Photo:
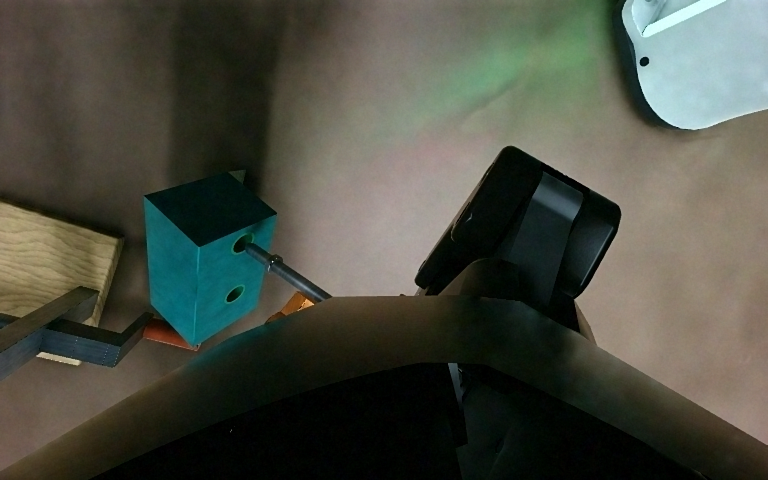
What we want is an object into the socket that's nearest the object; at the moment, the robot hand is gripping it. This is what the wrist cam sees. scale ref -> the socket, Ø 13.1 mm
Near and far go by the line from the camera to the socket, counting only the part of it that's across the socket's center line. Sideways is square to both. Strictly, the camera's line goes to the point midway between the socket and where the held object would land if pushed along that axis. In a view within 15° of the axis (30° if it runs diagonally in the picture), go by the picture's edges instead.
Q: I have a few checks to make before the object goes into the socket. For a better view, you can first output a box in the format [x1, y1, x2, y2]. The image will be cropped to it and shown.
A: [200, 220, 300, 320]
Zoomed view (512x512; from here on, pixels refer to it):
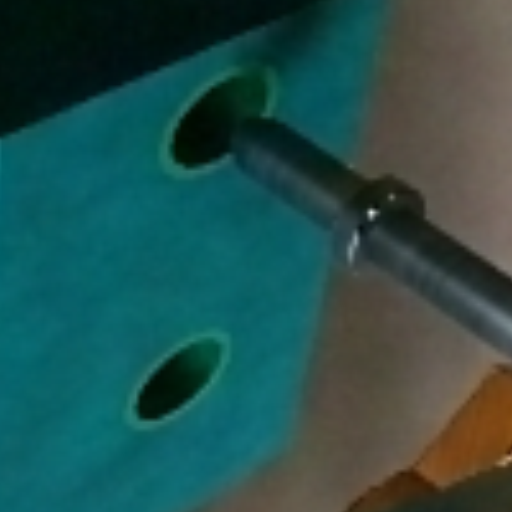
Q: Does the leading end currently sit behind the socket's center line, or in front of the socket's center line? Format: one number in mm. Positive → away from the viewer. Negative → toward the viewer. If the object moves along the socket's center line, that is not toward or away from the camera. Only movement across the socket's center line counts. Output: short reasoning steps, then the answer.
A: Leading end at (245, 135), socket at (220, 121)
Gap along the axis ≈ 5.6 mm
Pushed straight in, it lands at (211, 105)
Its miss has a component of 17.1 px toward the viewer
Scale that way ≈ 4.72 px/mm
Offset = 17.1 / 4.72 = 3.6 mm
Answer: -3.6
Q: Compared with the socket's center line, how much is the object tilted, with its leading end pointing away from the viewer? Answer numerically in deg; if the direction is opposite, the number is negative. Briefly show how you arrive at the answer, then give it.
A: Leading end at (245, 135)
30 mm back along its center line: (444, 272)
If it were straight, that would be at (434, 303)
The difference has a component of 11.2 px toward the viewer
At about 3.69 px/mm, that's 11.2 / 3.69 = 3.0 mm
Its back end leans asin(3.0 / 30) = 6° that way, so its leading end points away from the viewer
Answer: 6
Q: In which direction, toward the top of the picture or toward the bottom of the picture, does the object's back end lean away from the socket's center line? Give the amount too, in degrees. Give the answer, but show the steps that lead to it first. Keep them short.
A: Leading end at (245, 135)
30 mm back along its center line: (444, 272)
If it were straight, that would be at (434, 303)
The difference has a component of 29.7 px toward the top of the picture
At about 9.75 px/mm, that's 29.7 / 9.75 = 3.0 mm
Its back end leans asin(3.0 / 30) = 6° that way, so its leading end points toward the bottom of the picture
Answer: Up, 6°
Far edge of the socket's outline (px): (242, 140)
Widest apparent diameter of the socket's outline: 120 px
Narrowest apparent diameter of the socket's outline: 61 px
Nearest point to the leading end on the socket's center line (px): (254, 150)
